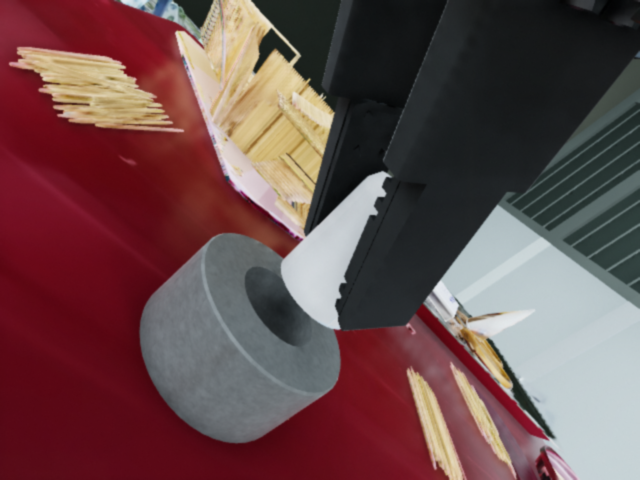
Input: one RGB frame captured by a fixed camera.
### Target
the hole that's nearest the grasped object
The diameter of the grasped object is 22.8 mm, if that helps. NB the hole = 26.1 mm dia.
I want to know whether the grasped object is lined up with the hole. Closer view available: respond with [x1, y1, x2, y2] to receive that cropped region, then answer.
[190, 230, 420, 460]
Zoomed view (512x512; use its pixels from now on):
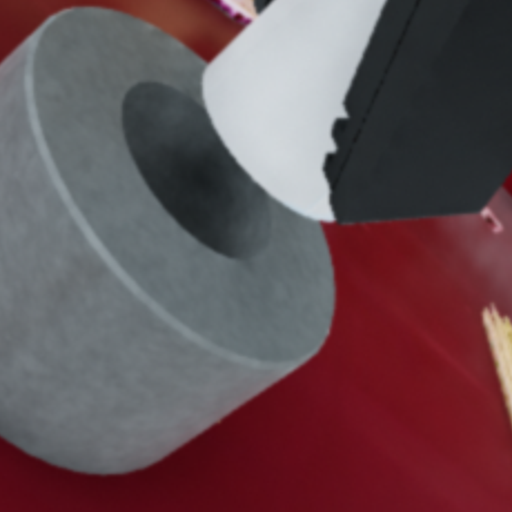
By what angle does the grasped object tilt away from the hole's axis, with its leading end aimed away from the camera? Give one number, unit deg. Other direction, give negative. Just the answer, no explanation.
5
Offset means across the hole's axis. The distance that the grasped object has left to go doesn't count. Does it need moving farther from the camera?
Yes.
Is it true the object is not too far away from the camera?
Yes
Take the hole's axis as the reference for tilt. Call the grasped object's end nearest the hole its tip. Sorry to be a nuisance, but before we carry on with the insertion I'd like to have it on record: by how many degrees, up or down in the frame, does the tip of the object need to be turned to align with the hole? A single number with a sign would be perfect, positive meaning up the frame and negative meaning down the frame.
+4°
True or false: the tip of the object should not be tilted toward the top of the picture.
False
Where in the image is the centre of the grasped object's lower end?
(280, 135)
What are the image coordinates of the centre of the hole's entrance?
(200, 166)
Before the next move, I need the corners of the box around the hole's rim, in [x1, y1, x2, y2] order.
[121, 81, 271, 259]
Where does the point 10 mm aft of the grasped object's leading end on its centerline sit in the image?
(340, 79)
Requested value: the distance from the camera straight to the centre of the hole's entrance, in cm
10.2 cm
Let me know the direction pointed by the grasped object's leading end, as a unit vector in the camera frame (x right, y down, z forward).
[-0.66, 0.66, 0.34]
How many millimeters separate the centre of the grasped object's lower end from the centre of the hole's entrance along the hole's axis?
12.9 mm
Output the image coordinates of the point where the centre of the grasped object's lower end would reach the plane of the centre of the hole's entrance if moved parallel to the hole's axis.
(199, 199)
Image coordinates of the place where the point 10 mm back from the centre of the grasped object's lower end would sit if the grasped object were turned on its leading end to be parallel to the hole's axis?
(346, 82)
